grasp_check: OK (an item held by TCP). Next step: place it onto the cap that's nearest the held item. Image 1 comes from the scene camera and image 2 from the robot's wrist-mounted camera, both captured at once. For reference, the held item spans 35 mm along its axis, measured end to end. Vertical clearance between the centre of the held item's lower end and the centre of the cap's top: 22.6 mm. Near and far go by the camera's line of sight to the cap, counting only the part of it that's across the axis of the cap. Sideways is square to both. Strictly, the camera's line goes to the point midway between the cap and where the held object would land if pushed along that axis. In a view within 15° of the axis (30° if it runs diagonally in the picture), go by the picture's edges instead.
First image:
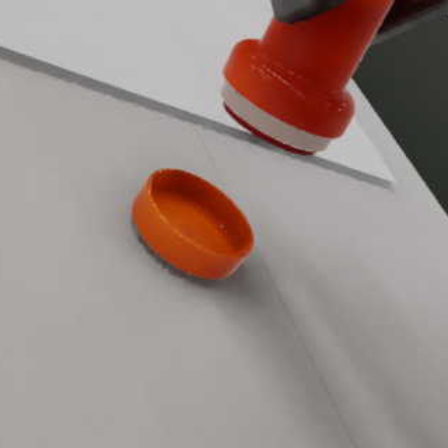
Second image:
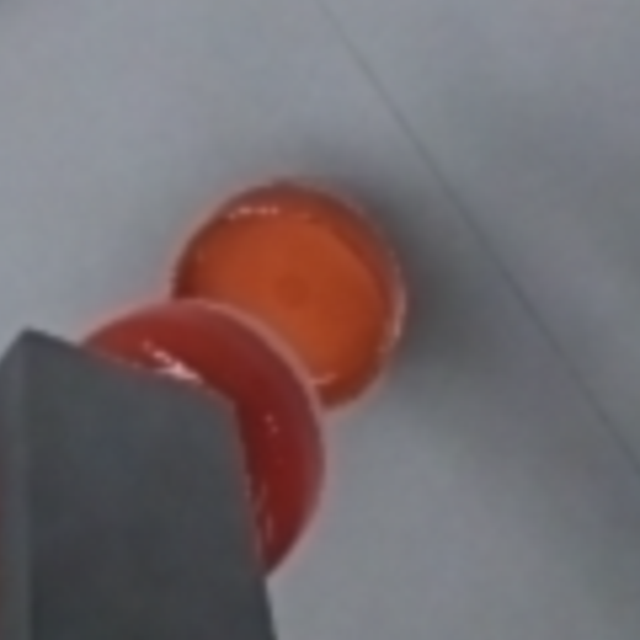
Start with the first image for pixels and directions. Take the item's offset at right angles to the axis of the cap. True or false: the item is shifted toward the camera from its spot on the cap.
False
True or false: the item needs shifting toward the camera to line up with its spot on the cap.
True
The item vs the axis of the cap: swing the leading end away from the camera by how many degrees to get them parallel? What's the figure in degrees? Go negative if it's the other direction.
5
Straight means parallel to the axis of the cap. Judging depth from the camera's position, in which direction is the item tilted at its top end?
Away from the camera's position
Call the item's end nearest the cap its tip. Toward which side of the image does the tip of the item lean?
Right
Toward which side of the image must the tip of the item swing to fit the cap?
Left
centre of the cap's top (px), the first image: (202, 211)
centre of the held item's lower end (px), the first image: (270, 126)
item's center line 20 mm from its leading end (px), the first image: (320, 31)
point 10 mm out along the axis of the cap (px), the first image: (229, 176)
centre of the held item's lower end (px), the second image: (219, 413)
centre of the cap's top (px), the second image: (277, 315)
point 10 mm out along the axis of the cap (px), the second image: (251, 362)
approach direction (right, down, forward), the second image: [0.24, -0.27, 0.93]
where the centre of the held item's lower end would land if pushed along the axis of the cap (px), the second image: (283, 300)
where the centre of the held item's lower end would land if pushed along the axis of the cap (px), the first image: (207, 208)
